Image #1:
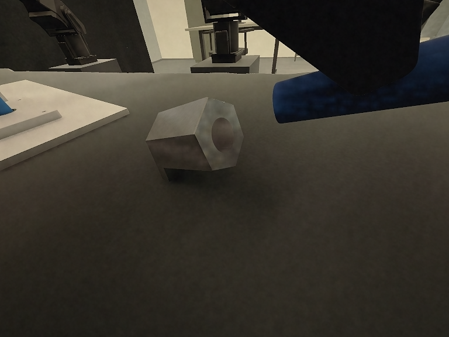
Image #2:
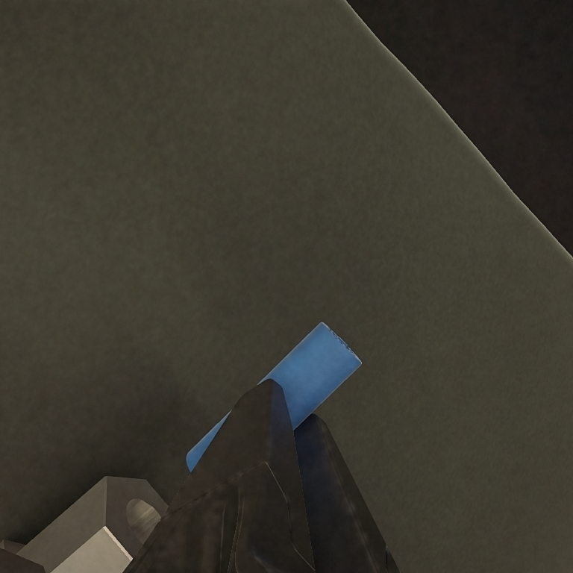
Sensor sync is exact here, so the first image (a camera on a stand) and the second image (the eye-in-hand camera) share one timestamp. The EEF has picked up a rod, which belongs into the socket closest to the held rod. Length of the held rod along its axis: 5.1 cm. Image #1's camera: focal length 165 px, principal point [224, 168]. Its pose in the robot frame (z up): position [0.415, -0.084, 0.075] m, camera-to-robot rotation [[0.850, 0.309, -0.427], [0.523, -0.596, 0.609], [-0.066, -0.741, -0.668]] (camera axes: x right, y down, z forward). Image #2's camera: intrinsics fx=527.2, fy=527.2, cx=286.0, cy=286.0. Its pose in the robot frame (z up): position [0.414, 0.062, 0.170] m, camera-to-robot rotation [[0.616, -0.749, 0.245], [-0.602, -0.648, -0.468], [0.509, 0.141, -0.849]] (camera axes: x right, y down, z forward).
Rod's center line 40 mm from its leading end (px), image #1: [444, 70]
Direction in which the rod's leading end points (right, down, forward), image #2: [-0.71, 0.70, 0.06]
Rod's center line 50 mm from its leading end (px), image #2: [340, 343]
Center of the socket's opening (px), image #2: [148, 524]
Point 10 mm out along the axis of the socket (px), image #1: [241, 133]
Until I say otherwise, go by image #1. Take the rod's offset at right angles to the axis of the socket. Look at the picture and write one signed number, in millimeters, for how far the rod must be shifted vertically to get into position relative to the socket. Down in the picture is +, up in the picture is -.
+9.2 mm
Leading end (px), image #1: [276, 104]
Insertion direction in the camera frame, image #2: [-0.75, 0.66, 0.06]
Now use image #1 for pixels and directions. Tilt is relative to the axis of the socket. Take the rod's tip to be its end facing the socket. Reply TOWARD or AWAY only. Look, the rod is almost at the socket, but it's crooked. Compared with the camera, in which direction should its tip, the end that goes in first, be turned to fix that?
AWAY
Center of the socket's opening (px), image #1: [223, 135]
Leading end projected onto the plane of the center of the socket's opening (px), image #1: [224, 115]
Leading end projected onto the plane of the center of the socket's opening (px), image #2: [133, 537]
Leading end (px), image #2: [203, 477]
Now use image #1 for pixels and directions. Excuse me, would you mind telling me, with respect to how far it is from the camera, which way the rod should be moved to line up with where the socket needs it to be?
Nearer the camera
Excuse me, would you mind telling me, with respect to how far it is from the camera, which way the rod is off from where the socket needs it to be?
Too far from the camera
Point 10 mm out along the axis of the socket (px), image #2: [174, 502]
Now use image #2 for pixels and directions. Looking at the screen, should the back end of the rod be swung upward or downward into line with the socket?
downward
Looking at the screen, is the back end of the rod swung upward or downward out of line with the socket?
upward
